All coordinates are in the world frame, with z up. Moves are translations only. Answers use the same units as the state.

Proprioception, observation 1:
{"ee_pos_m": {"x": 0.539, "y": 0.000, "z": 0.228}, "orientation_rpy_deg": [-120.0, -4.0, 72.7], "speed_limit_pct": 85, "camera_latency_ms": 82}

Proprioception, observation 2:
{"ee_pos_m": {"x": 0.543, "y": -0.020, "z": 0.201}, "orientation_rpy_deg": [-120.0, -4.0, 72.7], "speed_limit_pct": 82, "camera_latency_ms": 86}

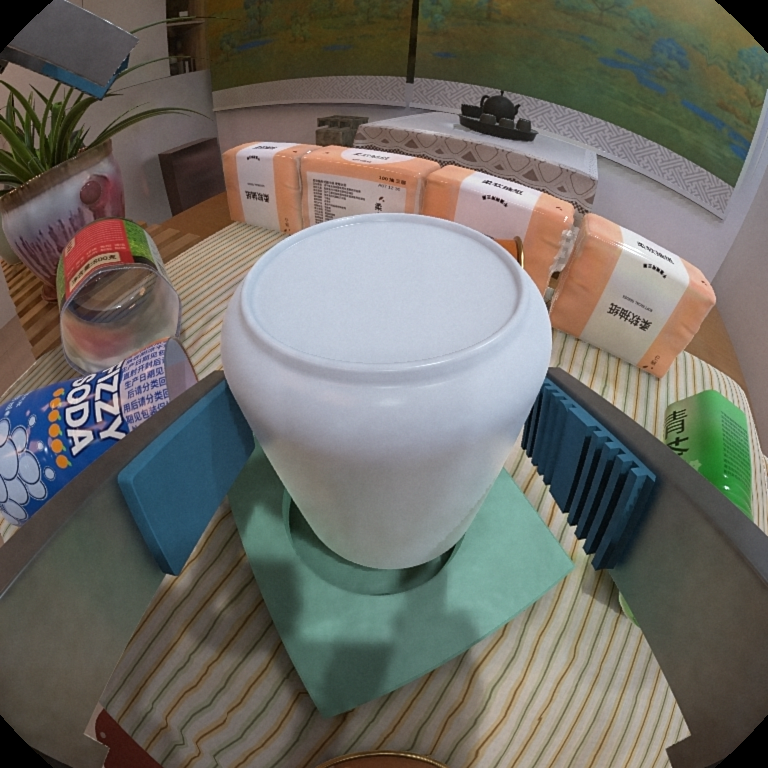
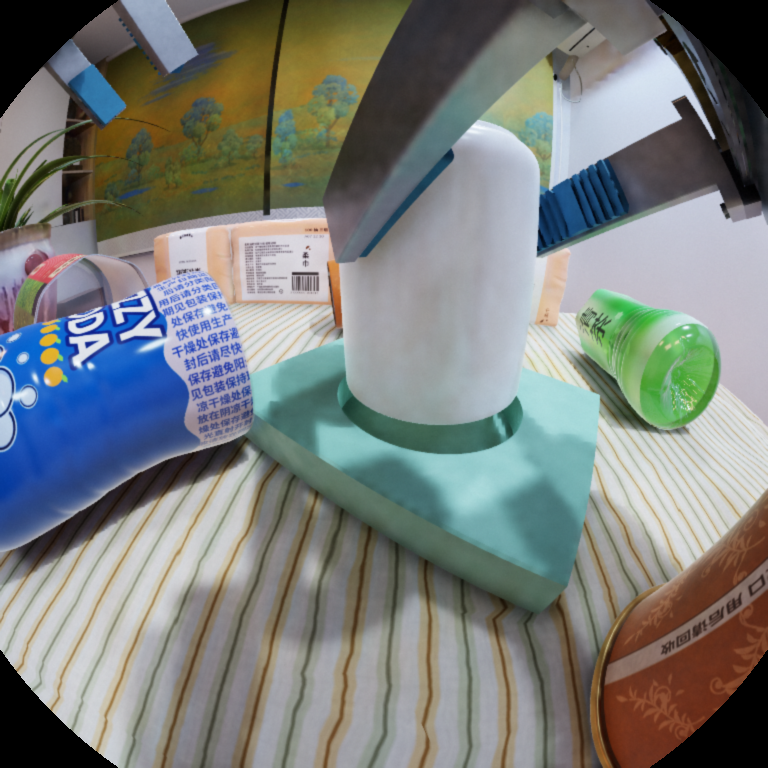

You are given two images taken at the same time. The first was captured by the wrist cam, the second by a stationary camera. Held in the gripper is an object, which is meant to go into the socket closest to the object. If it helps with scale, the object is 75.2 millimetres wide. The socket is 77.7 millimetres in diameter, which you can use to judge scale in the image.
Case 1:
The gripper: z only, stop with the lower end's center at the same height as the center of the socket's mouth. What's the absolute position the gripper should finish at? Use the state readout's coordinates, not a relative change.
{"x": 0.543, "y": -0.020, "z": 0.197}

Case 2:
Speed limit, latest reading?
82%
